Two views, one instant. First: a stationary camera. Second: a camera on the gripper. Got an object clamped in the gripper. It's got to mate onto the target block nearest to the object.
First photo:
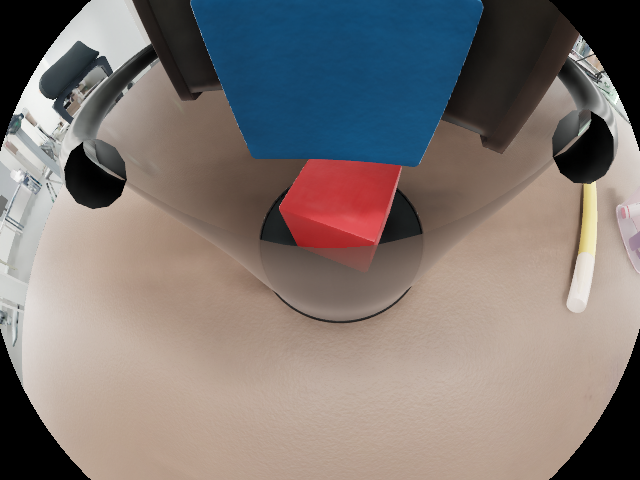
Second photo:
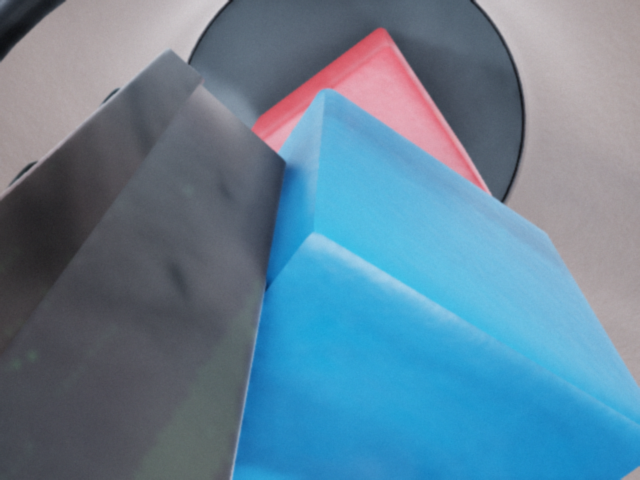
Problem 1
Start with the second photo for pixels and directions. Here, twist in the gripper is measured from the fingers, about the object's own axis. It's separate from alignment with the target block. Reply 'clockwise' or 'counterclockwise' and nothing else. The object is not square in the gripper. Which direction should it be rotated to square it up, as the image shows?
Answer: clockwise
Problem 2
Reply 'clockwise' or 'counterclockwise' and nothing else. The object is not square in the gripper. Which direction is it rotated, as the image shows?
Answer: counterclockwise
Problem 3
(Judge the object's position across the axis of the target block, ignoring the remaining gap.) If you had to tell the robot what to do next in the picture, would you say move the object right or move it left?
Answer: I'd say move it right.
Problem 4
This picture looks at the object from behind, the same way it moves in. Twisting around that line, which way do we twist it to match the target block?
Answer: Clockwise.
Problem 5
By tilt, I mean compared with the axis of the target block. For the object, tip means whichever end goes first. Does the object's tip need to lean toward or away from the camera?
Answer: It needs to lean away from the camera.
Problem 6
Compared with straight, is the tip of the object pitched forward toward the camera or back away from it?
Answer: The tip is pitched forward toward the camera.
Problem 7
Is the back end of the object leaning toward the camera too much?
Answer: No
